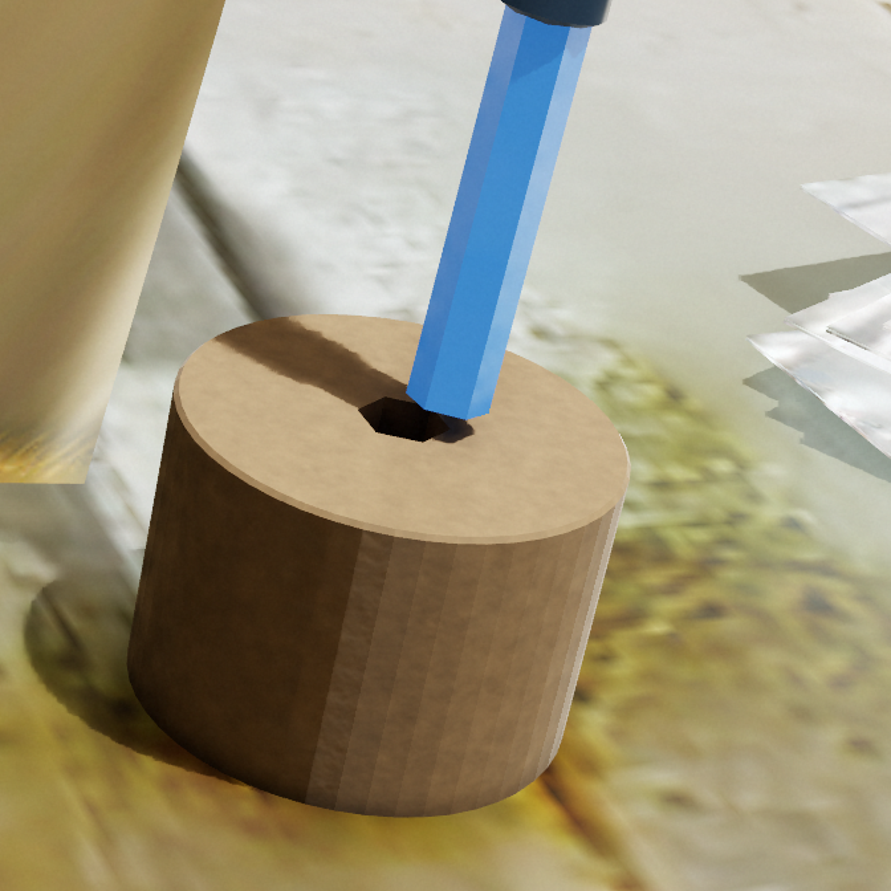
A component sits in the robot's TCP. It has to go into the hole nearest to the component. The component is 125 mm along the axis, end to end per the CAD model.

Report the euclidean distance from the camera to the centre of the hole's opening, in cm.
36.4 cm
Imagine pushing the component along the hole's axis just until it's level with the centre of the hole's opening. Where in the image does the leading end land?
[442, 425]
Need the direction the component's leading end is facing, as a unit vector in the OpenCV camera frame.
[-0.22, 0.89, 0.39]
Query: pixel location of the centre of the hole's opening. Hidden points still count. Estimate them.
[403, 419]
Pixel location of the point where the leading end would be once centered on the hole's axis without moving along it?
[408, 396]
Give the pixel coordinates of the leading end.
[447, 403]
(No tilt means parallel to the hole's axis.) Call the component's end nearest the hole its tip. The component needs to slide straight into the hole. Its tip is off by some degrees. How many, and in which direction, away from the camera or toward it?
8 degrees, toward the camera.
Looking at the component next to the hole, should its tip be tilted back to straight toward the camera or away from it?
Its tip should be tilted back away from the camera.
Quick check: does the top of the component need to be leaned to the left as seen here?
Yes.
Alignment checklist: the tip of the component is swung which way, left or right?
left
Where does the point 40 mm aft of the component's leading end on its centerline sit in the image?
[538, 53]
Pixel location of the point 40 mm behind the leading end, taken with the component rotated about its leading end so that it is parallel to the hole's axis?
[523, 65]
